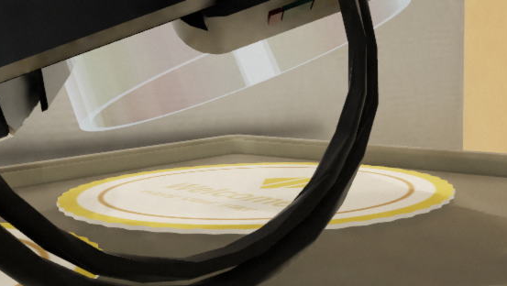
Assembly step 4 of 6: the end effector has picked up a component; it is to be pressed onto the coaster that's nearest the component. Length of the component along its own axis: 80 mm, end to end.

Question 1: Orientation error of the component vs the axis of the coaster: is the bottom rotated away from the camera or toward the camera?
Toward
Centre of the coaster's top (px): (257, 188)
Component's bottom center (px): (247, 66)
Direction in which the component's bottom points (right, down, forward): [0.37, 0.93, 0.01]
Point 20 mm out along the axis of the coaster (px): (254, 90)
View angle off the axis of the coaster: 81°
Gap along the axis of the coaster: 24.7 mm
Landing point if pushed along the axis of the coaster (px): (250, 186)
